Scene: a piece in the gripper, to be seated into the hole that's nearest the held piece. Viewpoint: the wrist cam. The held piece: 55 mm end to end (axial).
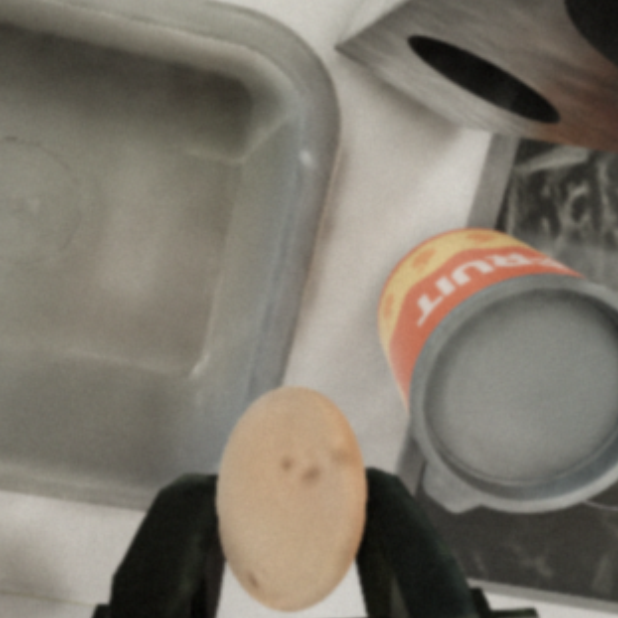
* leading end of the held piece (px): x=295, y=391
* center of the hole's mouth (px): x=481, y=80
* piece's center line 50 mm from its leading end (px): x=288, y=576
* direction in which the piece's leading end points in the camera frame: [0.04, -0.99, -0.15]
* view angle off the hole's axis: 78 deg
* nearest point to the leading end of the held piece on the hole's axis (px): x=278, y=409
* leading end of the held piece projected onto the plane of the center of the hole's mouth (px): x=479, y=94

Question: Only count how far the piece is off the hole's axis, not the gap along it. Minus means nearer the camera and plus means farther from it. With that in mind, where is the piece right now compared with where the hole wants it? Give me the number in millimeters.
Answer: +12 mm

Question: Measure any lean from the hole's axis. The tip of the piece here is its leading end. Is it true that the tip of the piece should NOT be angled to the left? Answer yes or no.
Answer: yes

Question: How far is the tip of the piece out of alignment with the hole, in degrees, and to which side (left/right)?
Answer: 27 degrees, left
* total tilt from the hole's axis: 28 deg
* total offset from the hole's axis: 12 mm
